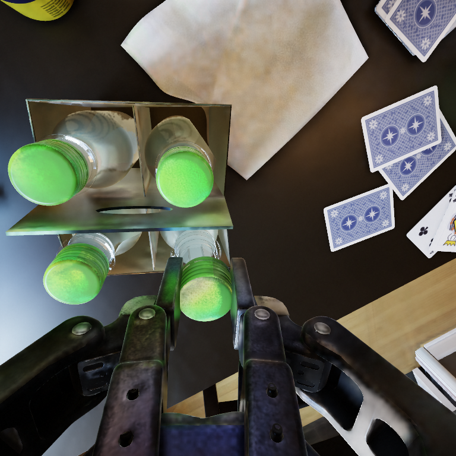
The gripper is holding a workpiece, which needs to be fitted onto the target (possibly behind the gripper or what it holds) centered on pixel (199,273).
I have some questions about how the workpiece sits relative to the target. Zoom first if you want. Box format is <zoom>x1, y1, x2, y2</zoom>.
<zoom>160, 250, 260, 350</zoom>
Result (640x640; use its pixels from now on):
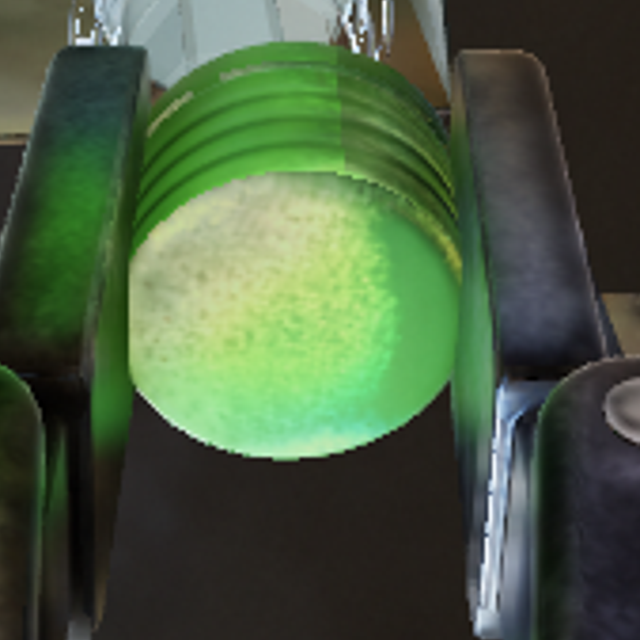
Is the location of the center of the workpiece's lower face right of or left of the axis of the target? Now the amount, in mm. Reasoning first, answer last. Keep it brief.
Leading end at [291, 180], target at [252, 152]
Gap along the axis ≈ 4.9 mm
Pushed straight on, it lands at [285, 147]
Its miss has a component of 33.4 px right
Scale that way ≈ 12.43 px/mm
Offset = 33.4 / 12.43 = 2.7 mm
Answer: 2.7 mm right
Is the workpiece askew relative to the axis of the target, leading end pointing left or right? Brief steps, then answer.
Leading end at [291, 180]
10 mm back along its center line: [293, 259]
If it were straight, that would be at [305, 255]
The difference has a component of 12.6 px left
At about 13.69 px/mm, that's 12.6 / 13.69 = 0.9 mm
Its rear end leans asin(0.9 / 10) = 5° that way, so its leading end points right
Answer: Right
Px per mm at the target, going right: 12.5
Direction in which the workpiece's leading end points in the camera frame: [-0.09, -0.41, 0.91]
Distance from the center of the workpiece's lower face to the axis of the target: 2.7 mm
